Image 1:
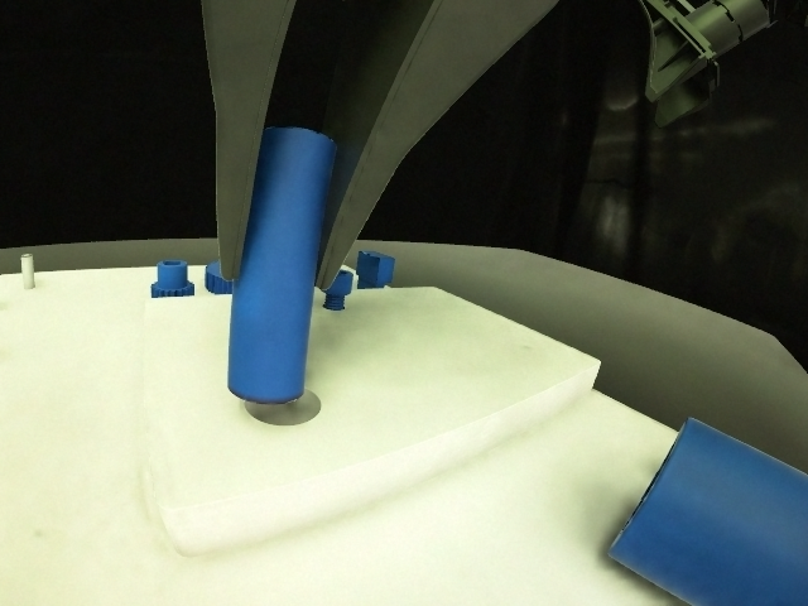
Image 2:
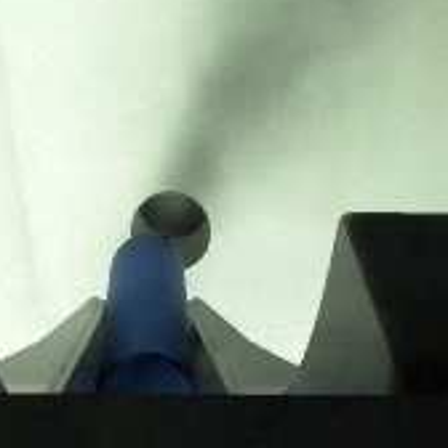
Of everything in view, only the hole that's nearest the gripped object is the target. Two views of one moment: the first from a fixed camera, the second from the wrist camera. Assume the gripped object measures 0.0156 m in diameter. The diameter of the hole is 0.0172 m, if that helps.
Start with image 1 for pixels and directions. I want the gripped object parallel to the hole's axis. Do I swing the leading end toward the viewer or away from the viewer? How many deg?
9.6° away
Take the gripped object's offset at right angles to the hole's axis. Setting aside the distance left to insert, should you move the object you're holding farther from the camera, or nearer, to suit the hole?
Farther
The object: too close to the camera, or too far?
Too close
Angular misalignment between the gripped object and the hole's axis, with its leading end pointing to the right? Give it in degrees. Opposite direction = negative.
-2.7
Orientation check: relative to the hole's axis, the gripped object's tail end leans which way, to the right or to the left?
right
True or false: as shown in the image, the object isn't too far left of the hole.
False
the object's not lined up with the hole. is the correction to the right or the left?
to the right
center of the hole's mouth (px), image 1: (282, 402)
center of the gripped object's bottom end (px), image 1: (265, 389)
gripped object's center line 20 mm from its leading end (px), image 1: (273, 290)
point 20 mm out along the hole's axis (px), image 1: (285, 318)
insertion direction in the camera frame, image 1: [-0.16, 0.95, 0.28]
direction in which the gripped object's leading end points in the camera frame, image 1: [-0.15, 0.98, 0.11]
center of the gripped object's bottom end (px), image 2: (147, 273)
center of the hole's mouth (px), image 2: (170, 231)
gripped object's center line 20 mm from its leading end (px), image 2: (146, 318)
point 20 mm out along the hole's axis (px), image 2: (165, 285)
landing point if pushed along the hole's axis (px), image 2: (149, 255)
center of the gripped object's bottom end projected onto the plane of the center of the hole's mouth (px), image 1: (266, 417)
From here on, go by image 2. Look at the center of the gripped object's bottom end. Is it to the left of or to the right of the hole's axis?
left
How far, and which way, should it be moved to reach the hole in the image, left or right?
4 mm right
